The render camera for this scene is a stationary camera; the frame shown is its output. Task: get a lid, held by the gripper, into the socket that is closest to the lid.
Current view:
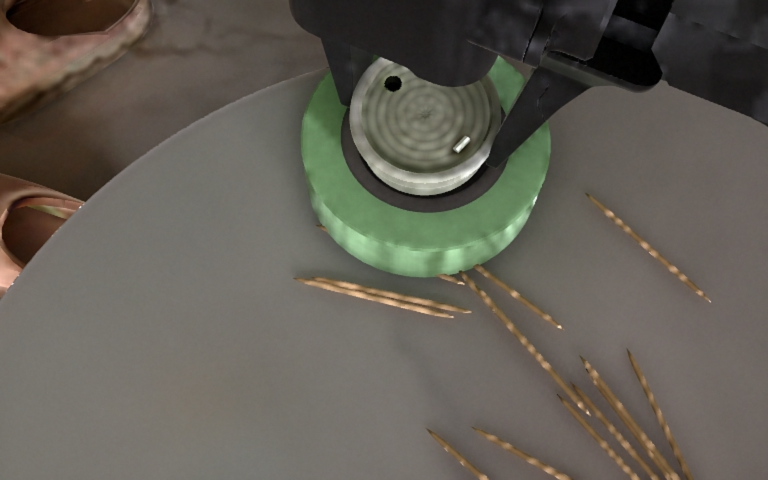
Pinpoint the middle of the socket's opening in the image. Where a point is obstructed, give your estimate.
(425, 135)

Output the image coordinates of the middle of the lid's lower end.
(424, 133)

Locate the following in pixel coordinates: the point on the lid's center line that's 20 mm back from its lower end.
(425, 110)

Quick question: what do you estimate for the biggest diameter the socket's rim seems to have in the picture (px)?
141 px

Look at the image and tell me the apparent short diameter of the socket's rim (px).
122 px

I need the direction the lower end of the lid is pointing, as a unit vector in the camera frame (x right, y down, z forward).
[0.04, 0.25, 0.97]

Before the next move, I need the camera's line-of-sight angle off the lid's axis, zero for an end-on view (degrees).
22°

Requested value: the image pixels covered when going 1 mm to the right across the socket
2.7

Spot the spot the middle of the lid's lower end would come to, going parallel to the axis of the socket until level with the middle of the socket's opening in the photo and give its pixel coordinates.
(423, 145)

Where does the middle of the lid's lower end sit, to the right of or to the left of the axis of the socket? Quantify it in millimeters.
Left, 0.5 mm

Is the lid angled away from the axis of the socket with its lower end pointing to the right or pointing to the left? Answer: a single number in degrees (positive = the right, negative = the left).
2

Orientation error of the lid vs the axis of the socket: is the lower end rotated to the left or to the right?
Right

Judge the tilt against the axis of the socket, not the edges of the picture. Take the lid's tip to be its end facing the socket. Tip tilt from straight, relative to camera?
9° away from the camera.

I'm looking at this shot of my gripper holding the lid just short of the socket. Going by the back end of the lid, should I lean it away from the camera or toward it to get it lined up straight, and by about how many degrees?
Away from the camera, 9°

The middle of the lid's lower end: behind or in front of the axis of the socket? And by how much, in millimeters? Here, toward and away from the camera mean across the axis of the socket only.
In front, 4.5 mm

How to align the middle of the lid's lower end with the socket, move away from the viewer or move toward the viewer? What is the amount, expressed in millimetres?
Away, 4.5 mm

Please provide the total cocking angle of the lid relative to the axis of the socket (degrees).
9°
